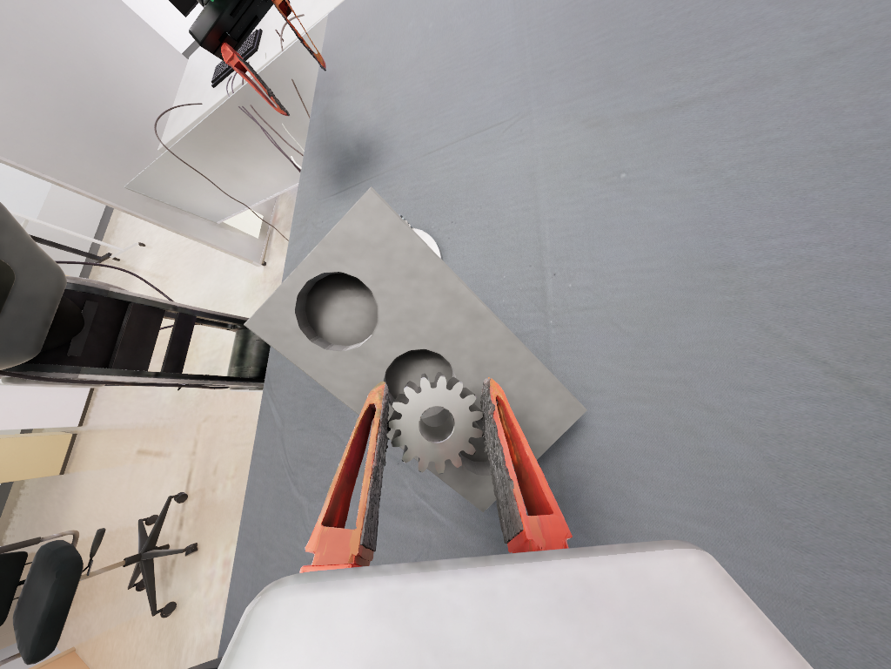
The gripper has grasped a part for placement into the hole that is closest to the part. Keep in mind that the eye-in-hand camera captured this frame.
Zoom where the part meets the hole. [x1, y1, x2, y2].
[360, 310, 530, 480]
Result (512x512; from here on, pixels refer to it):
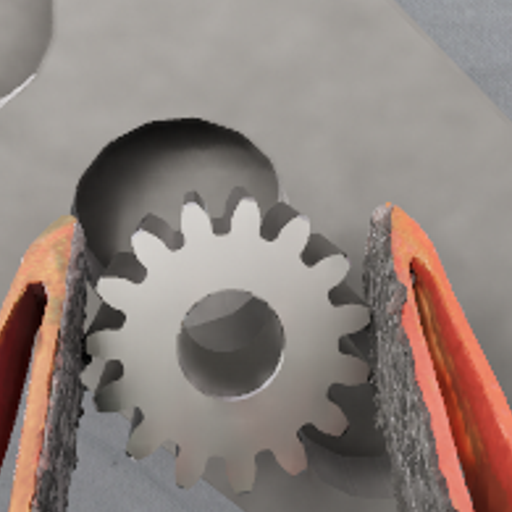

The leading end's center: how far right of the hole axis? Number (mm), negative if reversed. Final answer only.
+6.0

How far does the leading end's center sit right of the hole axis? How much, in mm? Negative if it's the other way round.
+6.0

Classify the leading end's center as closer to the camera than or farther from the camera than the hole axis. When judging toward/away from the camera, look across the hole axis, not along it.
farther

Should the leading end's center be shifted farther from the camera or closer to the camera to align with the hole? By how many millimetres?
closer, 4.1 mm

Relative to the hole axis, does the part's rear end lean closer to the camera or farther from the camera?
closer

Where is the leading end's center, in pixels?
(224, 307)

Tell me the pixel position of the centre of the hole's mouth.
(181, 224)

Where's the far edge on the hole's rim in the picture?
(195, 325)

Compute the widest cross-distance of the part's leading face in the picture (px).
245 px

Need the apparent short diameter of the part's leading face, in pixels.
236 px

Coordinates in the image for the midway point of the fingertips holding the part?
(226, 256)

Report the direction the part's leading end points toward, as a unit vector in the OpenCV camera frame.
[-0.08, 0.08, 0.99]

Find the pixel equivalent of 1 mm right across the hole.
4.7

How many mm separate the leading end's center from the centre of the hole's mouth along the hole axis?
32.0 mm

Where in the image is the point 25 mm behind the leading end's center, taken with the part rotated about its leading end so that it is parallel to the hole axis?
(238, 386)

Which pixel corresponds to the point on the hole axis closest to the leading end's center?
(187, 291)

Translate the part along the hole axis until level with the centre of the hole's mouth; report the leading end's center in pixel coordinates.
(211, 238)

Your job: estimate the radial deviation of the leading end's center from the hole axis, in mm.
7.3 mm
